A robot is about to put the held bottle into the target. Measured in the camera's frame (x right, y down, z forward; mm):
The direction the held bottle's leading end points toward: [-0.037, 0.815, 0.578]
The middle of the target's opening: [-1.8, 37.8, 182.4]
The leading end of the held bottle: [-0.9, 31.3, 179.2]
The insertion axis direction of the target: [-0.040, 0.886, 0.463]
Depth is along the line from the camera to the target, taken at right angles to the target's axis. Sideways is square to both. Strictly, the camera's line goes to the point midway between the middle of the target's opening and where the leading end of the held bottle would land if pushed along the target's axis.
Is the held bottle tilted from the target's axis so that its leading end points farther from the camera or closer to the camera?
Farther

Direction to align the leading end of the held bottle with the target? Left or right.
Left

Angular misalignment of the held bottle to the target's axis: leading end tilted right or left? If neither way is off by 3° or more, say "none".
none
